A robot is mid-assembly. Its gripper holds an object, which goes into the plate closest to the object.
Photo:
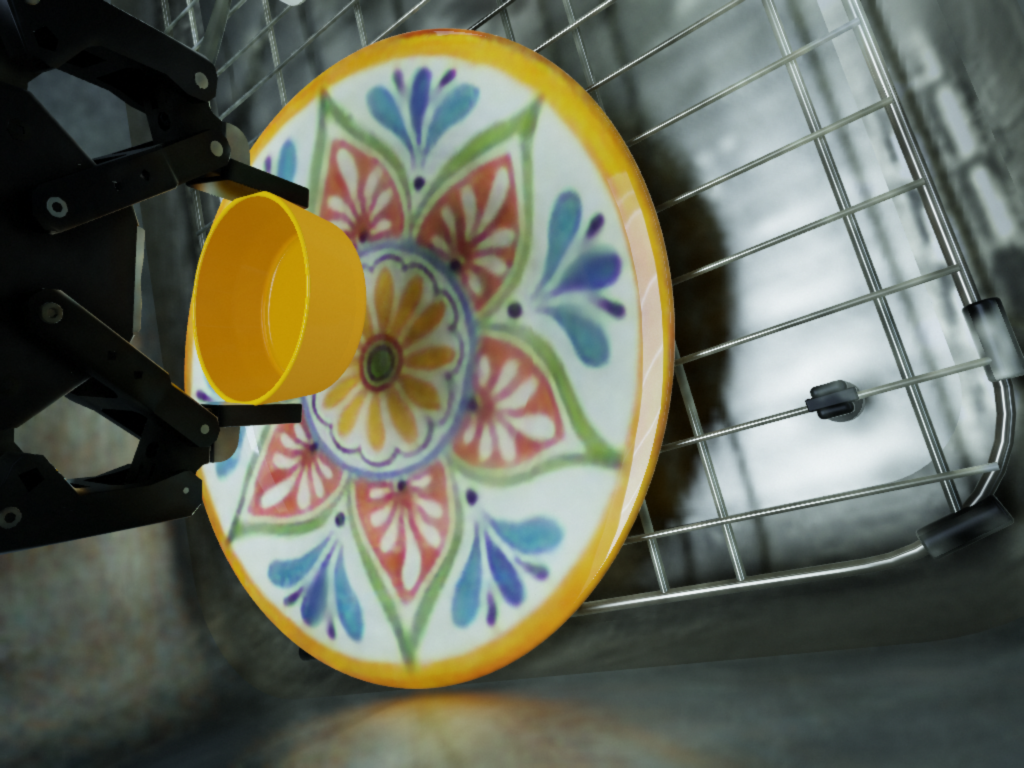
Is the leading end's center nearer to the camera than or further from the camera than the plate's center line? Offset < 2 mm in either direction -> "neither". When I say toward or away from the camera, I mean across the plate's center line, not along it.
nearer
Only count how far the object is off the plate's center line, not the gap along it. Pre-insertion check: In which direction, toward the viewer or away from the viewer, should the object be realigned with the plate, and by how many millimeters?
Away from the viewer, 4.1 mm
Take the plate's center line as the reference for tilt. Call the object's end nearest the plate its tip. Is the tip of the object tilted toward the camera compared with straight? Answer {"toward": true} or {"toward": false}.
{"toward": true}
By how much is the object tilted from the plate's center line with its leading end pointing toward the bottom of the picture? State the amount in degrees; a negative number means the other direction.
-1
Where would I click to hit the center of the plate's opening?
[358, 347]
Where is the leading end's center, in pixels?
[314, 308]
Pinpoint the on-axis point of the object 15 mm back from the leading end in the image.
[279, 303]
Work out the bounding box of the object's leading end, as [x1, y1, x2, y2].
[267, 223, 369, 393]
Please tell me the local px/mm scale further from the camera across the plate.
1.7
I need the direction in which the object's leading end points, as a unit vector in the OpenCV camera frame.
[0.62, 0.03, 0.78]
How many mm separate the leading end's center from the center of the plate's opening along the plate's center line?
29.1 mm
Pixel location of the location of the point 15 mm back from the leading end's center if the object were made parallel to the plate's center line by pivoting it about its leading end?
[281, 303]
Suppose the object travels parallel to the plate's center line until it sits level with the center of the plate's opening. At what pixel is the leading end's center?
[369, 317]
